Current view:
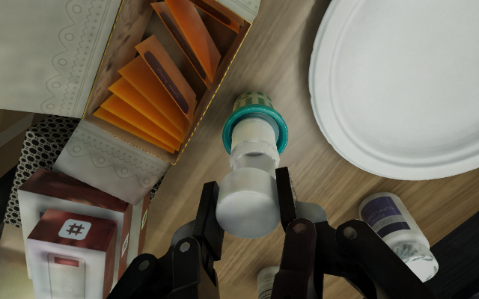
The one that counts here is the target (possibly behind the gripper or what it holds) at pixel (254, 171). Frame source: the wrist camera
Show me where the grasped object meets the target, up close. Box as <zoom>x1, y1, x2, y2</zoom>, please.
<zoom>170, 80, 310, 220</zoom>
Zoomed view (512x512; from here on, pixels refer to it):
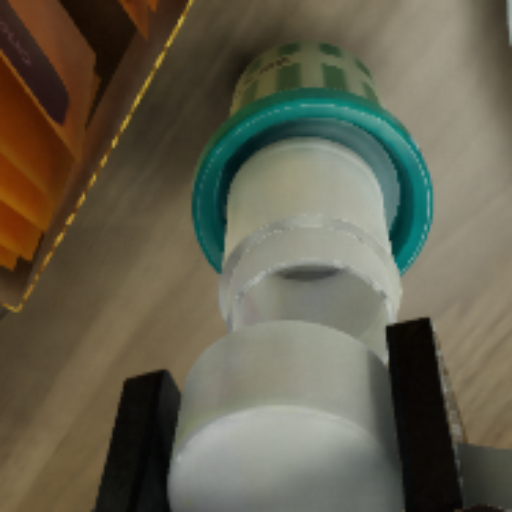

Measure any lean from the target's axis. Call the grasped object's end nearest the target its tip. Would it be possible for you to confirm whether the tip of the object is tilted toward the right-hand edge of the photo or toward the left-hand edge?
It is tilted toward the right-hand edge.

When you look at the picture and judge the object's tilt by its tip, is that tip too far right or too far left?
The tip is too far right.

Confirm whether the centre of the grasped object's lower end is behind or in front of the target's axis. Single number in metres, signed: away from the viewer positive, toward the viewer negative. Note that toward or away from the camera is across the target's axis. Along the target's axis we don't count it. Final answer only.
-0.005

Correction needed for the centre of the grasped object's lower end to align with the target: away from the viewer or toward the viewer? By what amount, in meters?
away, 0.005 m

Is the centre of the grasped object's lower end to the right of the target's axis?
no

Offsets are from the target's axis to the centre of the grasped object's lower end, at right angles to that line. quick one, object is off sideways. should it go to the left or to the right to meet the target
to the right

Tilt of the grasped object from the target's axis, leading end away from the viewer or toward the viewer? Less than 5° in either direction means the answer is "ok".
ok
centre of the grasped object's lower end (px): (290, 408)
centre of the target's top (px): (311, 333)
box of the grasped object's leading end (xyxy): [182, 319, 400, 489]
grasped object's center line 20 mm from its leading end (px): (284, 505)
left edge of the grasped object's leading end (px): (181, 407)
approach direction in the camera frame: [0.02, -0.50, 0.86]
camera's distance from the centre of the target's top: 19.3 cm
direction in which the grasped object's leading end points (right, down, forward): [0.07, -0.53, 0.85]
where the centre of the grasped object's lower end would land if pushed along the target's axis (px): (290, 307)
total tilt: 2.9°
